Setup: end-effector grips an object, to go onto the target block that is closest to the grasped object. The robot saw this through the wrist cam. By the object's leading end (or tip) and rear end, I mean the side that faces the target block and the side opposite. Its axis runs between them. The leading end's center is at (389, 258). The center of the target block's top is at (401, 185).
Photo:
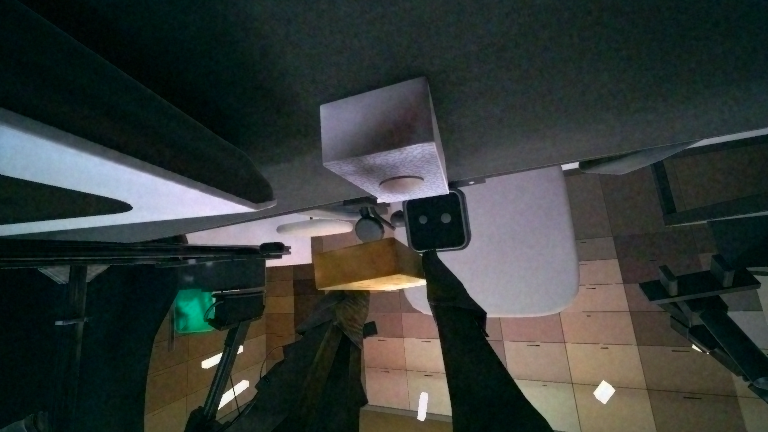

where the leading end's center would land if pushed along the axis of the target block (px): (383, 187)
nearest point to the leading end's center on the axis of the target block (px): (409, 256)
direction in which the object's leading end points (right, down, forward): [-0.15, -0.94, 0.31]
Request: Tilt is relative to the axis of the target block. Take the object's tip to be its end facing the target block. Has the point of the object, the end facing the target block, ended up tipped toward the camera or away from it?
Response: Away from it
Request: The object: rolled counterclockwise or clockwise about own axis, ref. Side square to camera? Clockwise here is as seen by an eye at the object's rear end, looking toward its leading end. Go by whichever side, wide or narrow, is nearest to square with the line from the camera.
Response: counterclockwise
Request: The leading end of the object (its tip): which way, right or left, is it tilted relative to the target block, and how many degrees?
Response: Left, 4°
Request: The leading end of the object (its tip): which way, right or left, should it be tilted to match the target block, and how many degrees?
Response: Right, 4°
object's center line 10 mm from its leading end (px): (393, 283)
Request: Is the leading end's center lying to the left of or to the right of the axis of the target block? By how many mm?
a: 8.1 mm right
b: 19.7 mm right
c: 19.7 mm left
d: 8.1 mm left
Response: d
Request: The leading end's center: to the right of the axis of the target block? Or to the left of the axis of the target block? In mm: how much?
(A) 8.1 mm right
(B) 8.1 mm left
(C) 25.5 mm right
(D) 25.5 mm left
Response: B
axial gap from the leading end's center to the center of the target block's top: 30.0 mm
